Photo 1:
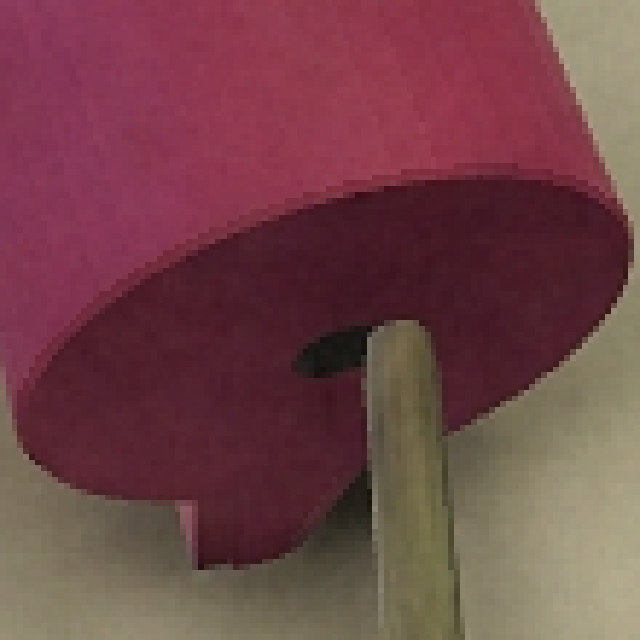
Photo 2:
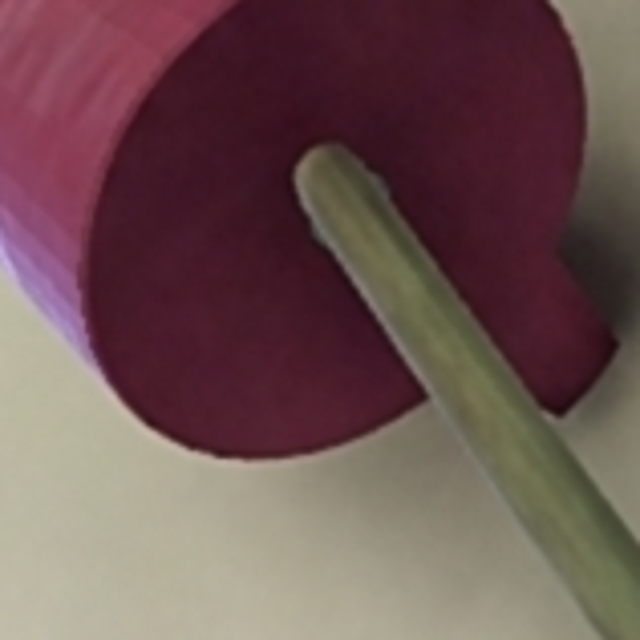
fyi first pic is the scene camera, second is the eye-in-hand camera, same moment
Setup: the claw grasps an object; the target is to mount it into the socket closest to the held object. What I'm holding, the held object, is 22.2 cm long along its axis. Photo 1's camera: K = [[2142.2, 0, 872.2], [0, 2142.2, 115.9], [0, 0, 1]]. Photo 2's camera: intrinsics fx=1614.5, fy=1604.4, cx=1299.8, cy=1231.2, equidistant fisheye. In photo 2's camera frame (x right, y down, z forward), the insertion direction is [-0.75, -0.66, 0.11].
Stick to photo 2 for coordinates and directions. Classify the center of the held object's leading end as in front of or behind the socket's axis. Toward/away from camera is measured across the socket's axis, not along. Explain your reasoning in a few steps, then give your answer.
Photo 2: leading end at x=318, y=163, socket at x=349, y=210
Photo 1: leading end at x=397, y=328, socket at x=343, y=351
Let g be the gap along the axis, d the offset away from photo 2's camera, and s the offset downward in photo 2
s ≈ -1.4 mm
In photo 2 it looks -4.0 mm out along the axis: 0.56 g + 0.83 d + 0.01 s = -4.0
In photo 1 it looks -0.2 mm out along the axis: 0.9 g + 0.4 d - 0.15 s = -0.2
Solving: g = 2.4 mm, d = -6.4 mm
So: In front
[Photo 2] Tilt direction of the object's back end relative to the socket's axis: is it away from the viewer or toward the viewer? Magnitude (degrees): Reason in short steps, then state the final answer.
Leading end at x=318, y=163
30 mm back along its center line: x=496, y=419
If it were straight, that would be at x=540, y=316
The difference has a component of 37.0 px away from the viewer
At about 12.22 px/mm, that's 37.0 / 12.22 = 3.0 mm
Its back end leans asin(3.0 / 30) = 6° that way, so its leading end points toward the viewer
So: Away, 6°
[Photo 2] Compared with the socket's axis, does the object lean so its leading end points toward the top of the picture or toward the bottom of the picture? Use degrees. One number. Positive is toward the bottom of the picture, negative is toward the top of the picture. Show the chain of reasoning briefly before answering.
Leading end at x=318, y=163
30 mm back along its center line: x=496, y=419
If it were straight, that would be at x=540, y=316
The difference has a component of 110.8 px toward the bottom of the picture
At about 17.88 px/mm, that's 110.8 / 17.88 = 6.2 mm
Its back end leans asin(6.2 / 30) = 12° that way, so its leading end points toward the top of the picture
So: -12
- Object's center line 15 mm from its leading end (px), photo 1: x=416, y=556
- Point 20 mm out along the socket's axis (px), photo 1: x=438, y=628
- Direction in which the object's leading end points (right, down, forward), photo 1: [-0.18, -0.87, 0.46]
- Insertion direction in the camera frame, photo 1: [-0.40, -0.81, 0.43]
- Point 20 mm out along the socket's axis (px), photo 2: x=484, y=305
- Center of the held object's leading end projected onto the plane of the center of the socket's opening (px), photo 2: x=304, y=153
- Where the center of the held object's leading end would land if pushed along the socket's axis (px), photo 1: x=386, y=297
